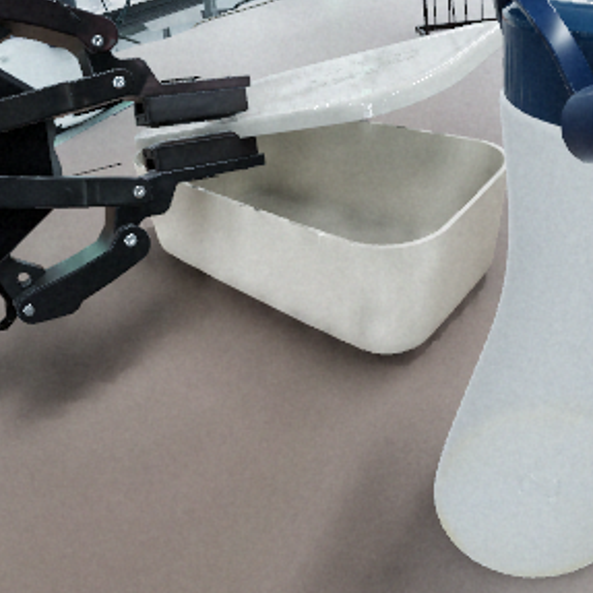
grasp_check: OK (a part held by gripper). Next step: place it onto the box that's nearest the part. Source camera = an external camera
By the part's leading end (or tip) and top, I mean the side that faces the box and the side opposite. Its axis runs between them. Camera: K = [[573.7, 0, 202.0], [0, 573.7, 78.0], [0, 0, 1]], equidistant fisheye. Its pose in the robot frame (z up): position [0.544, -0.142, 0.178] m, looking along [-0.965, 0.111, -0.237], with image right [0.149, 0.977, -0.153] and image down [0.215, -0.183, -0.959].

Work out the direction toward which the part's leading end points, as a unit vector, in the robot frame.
[0.20, 0.17, -0.97]
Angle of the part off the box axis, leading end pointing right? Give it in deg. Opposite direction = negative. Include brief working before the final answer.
Leading end at [308, 95]
10 mm back along its center line: [302, 77]
If it were straight, that would be at [306, 76]
The difference has a component of 4.2 px left
At about 1.96 px/mm, that's 4.2 / 1.96 = 2.1 mm
Its top leans asin(2.1 / 10) = 12° that way, so its leading end points right
So: 12
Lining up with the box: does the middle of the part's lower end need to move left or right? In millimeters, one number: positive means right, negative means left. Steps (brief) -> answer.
Leading end at [308, 95], box at [306, 155]
Gap along the axis ≈ 29.2 mm
Pushed straight on, it lands at [314, 148]
Its miss has a component of 8.8 px right
Scale that way ≈ 1.92 px/mm
Offset = 8.8 / 1.92 = 4.6 mm
So: -4.6
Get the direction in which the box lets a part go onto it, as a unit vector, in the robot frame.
[0.00, 0.00, -1.00]
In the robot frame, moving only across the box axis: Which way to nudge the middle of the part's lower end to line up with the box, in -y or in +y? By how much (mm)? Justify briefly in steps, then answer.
Move right ≈ -4.6 mm, along [0.29, 0.96, 0.00]
Move away from the camera ≈ -8.6 mm, along [-0.96, 0.29, 0.00]
y: -4.6 × 0.96 + -8.6 × 0.29 = -6.9 mm
So: -y, 6.9 mm
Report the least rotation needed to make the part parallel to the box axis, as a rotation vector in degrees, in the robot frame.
[-10, 11, 0]
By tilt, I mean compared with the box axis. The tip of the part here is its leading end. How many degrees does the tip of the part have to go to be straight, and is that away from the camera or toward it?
8°, away from the camera
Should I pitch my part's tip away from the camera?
Yes.
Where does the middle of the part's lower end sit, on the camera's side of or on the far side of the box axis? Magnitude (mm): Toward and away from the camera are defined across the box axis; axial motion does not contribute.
Hard to tell from this view: somewhere between 1.0 mm to the camera's side and 11.0 mm to the far side. I'd look again from closer, or from another side.
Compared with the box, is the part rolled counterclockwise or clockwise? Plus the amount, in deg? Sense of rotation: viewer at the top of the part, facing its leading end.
Counterclockwise, 3°
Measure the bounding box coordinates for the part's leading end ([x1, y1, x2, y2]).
[115, 24, 527, 154]
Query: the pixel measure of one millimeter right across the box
1.9
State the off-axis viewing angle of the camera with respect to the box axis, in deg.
67°
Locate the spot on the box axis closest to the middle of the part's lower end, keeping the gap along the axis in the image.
[300, 101]
